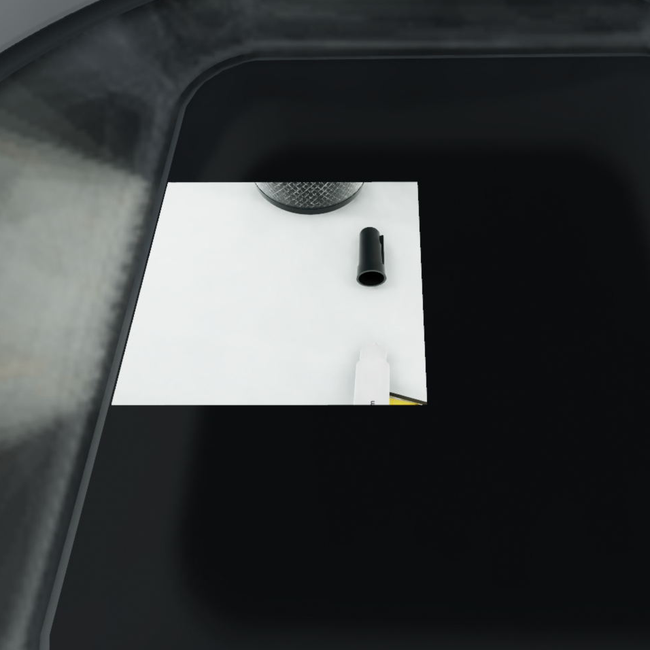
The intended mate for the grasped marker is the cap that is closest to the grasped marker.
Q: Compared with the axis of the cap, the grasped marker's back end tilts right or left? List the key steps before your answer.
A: Leading end at [374, 342]
20 mm back along its center line: [373, 379]
If it were straight, that would be at [375, 383]
The difference has a component of 2.6 px left
At about 2.17 px/mm, that's 2.6 / 2.17 = 1.2 mm
Its back end leans asin(1.2 / 20) = 3° that way, so its leading end points right
Final answer: left
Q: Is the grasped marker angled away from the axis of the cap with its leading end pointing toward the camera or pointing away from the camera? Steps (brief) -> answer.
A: Leading end at [374, 342]
20 mm back along its center line: [373, 379]
If it were straight, that would be at [375, 383]
The difference has a component of 2.6 px toward the camera
At about 0.67 px/mm, that's 2.6 / 0.67 = 3.9 mm
Its back end leans asin(3.9 / 20) = 11° that way, so its leading end points away from the camera
Final answer: away
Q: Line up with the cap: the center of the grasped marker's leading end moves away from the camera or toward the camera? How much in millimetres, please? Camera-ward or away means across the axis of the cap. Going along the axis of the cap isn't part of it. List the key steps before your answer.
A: Leading end at [374, 342], cap at [371, 278]
Gap along the axis ≈ 34.8 mm
Pushed straight in, it lands at [371, 283]
Its miss has a component of 5.0 px away from the camera
Scale that way ≈ 0.98 px/mm
Offset = 5.0 / 0.98 = 5.1 mm
Final answer: toward, 5.1 mm
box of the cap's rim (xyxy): [358, 271, 384, 285]
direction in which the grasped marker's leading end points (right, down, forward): [0.02, -0.68, 0.73]
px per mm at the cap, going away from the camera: 1.0
